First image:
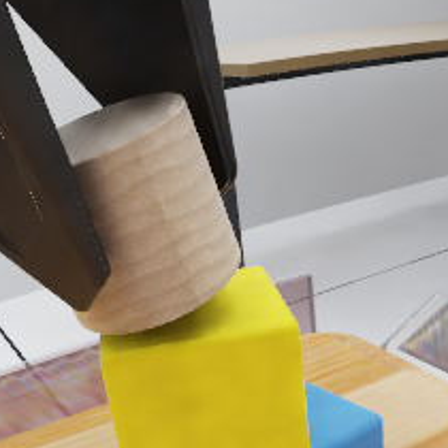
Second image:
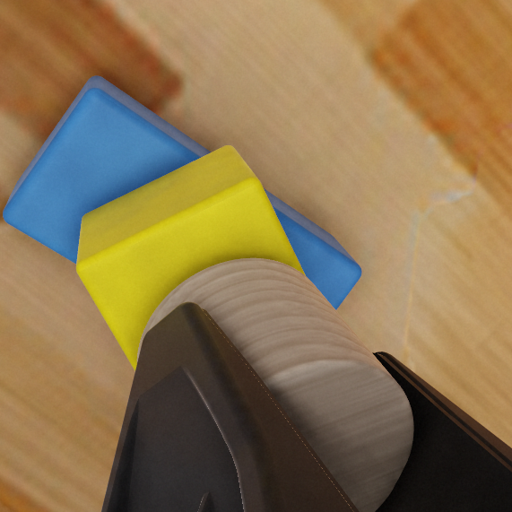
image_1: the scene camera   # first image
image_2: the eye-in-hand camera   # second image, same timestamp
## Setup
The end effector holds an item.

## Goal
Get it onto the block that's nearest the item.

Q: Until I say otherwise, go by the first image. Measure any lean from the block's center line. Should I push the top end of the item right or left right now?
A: Right
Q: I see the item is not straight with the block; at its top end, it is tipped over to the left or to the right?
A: It is tipped to the left.
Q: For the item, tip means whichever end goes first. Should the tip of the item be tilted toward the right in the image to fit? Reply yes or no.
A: no
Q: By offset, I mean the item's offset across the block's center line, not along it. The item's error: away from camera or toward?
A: Toward the camera.
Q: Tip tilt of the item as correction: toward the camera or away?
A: As correction, the tip should be tilted 6° toward the camera.
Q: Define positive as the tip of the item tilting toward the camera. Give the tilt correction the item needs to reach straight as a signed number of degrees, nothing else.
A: 6
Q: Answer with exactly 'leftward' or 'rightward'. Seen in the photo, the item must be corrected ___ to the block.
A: rightward
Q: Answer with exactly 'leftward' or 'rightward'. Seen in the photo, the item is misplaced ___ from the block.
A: leftward
